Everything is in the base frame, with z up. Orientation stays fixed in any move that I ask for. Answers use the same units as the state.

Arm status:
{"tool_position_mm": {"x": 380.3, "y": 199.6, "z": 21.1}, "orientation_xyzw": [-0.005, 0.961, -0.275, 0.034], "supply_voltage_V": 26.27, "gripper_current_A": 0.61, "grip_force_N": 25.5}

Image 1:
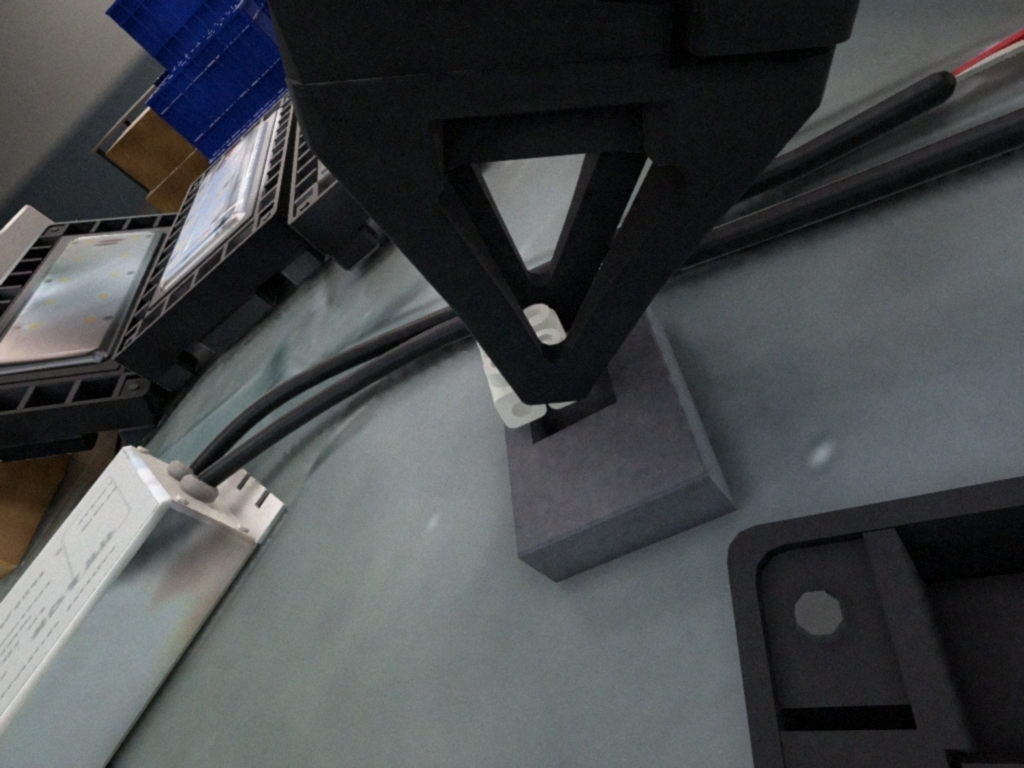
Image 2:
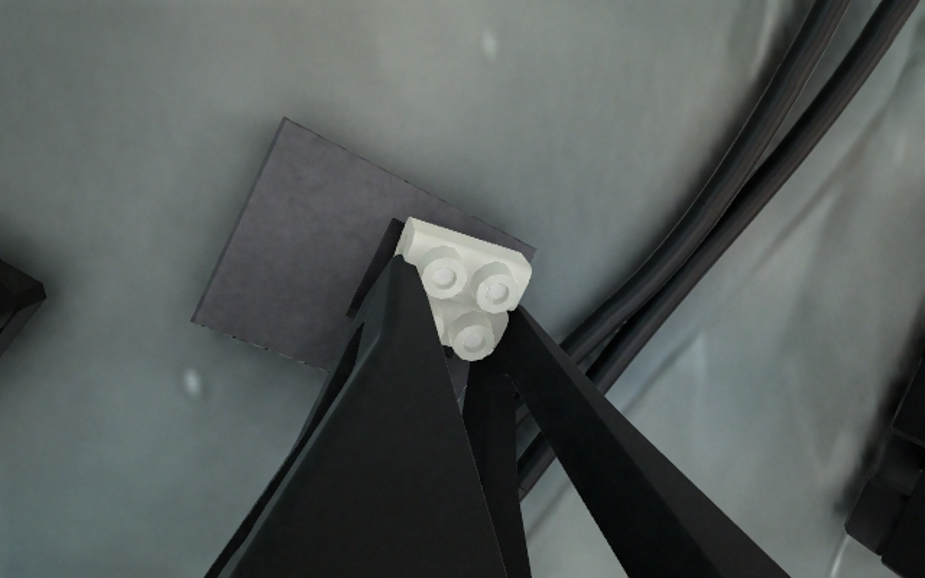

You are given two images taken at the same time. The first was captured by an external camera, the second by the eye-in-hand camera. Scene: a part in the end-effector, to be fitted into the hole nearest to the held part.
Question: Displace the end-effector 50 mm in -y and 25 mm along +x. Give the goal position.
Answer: {"x": 405.3, "y": 149.6, "z": 21.1}

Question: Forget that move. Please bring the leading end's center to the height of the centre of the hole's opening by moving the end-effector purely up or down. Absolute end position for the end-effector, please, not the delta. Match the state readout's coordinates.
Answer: {"x": 380.3, "y": 199.6, "z": 17.7}
